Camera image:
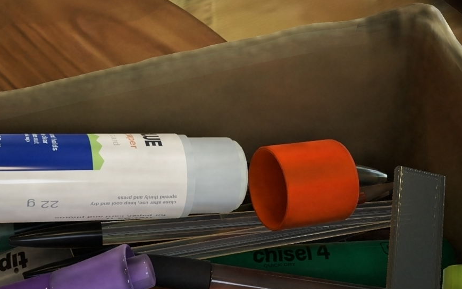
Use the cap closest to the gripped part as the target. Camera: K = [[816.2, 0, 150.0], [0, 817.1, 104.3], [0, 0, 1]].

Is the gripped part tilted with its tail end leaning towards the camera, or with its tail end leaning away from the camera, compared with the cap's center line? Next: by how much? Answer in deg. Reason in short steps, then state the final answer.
Leading end at [236, 174]
50 mm back along its center line: [80, 174]
If it were straight, that would be at [83, 192]
The difference has a component of 2.5 px away from the camera
At about 0.83 px/mm, that's 2.5 / 0.83 = 3.0 mm
Its tail end leans asin(3.0 / 50) = 3° that way, so its leading end points towards the camera
=> 3° away
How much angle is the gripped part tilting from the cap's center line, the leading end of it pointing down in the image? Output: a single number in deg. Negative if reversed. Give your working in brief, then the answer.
Leading end at [236, 174]
50 mm back along its center line: [80, 174]
If it were straight, that would be at [83, 192]
The difference has a component of 18.0 px up in the image
At about 3.37 px/mm, that's 18.0 / 3.37 = 5.3 mm
Its tail end leans asin(5.3 / 50) = 6° that way, so its leading end points down in the image
=> 6
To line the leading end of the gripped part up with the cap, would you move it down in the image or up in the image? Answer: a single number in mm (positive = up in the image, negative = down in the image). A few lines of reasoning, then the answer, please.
Leading end at [236, 174], cap at [267, 188]
Gap along the axis ≈ 9.6 mm
Pushed straight in, it lands at [263, 171]
Its miss has a component of 17.3 px up in the image
Scale that way ≈ 3.15 px/mm
Offset = 17.3 / 3.15 = 5.5 mm
=> -5.5
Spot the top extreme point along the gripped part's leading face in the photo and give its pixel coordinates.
[235, 139]
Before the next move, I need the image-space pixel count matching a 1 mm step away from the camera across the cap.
1.4
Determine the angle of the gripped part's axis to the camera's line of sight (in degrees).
69
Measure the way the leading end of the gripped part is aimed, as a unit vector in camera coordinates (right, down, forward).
[0.96, 0.02, 0.26]
